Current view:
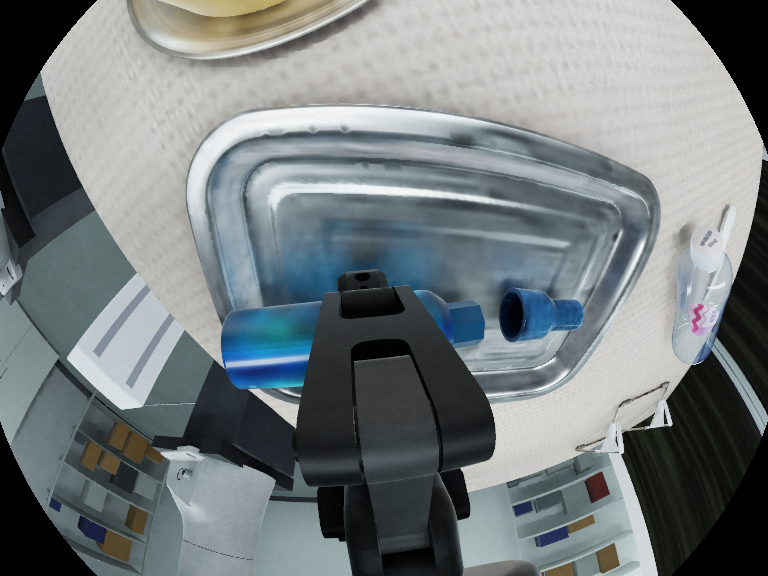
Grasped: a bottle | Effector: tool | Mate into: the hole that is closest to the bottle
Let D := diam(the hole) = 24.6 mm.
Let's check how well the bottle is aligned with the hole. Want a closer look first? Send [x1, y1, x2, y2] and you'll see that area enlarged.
[420, 270, 530, 380]
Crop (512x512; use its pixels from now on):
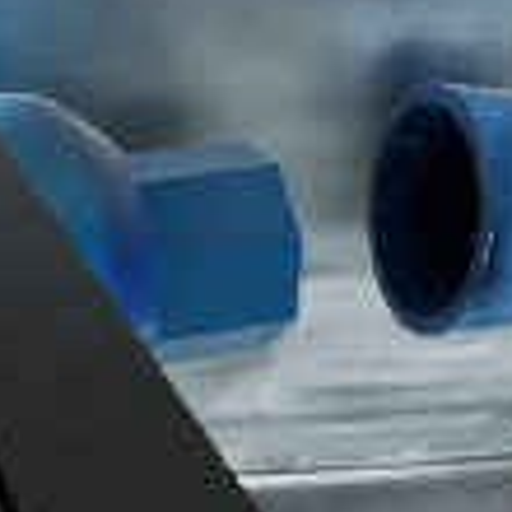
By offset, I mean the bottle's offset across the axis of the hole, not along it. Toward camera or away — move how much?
4.3 mm toward the camera.
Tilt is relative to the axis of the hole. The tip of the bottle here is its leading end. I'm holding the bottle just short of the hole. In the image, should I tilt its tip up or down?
Down
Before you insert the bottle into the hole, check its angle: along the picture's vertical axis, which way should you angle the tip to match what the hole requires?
Down
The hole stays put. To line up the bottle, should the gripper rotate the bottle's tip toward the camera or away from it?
Rotate the tip 3° toward the camera.
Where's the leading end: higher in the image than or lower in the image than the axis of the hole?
lower
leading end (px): [256, 243]
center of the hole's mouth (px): [423, 210]
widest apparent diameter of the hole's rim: 217 px
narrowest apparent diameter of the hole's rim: 103 px
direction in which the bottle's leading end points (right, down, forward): [0.99, -0.11, 0.13]
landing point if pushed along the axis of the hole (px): [405, 242]
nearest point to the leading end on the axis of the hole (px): [272, 209]
